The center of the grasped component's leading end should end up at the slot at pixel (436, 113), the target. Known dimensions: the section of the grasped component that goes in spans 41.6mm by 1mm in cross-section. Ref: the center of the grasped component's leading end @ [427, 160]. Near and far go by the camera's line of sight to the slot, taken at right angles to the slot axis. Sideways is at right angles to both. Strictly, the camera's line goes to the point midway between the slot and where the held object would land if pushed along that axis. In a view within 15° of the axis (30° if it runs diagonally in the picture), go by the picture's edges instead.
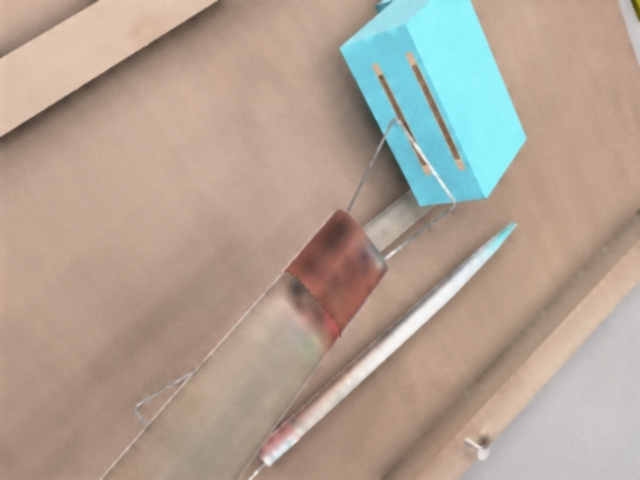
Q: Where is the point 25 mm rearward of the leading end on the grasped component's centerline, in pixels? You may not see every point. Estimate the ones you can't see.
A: [395, 199]

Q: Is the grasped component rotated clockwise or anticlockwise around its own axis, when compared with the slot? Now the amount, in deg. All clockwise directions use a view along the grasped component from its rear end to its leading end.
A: 10° anticlockwise

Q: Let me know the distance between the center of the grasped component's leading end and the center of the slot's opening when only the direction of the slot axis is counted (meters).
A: 0.0230

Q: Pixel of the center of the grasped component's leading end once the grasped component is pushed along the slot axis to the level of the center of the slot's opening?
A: [453, 127]

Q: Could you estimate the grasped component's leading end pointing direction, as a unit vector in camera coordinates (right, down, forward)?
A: [0.54, -0.62, 0.57]

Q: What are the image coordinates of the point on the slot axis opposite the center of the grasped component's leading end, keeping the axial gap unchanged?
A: [409, 145]
